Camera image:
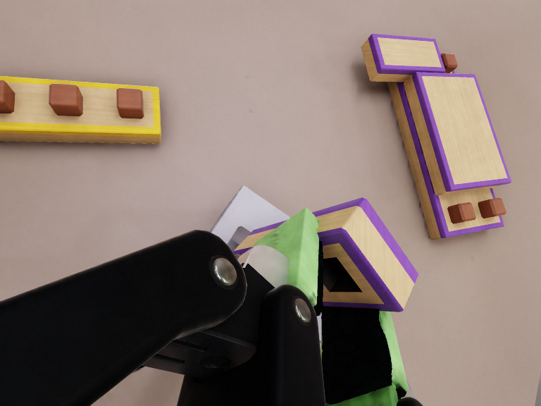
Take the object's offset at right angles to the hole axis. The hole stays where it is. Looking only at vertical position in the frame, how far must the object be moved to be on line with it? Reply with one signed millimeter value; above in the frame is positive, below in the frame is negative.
+3.1 mm
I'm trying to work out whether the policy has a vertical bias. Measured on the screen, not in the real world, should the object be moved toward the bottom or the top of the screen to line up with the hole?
Top
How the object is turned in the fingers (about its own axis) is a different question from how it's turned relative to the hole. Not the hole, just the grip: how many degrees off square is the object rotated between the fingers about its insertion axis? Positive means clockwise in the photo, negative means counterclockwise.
8°
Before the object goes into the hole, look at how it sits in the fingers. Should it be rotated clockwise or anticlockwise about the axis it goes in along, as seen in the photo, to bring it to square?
It should be rotated anticlockwise.
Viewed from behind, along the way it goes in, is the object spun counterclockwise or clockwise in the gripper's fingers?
clockwise
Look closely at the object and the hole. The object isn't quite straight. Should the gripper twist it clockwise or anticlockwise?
anticlockwise
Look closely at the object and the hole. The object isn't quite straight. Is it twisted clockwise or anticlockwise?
clockwise
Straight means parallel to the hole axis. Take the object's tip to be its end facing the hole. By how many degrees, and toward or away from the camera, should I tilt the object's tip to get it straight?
16 degrees, away from the camera.
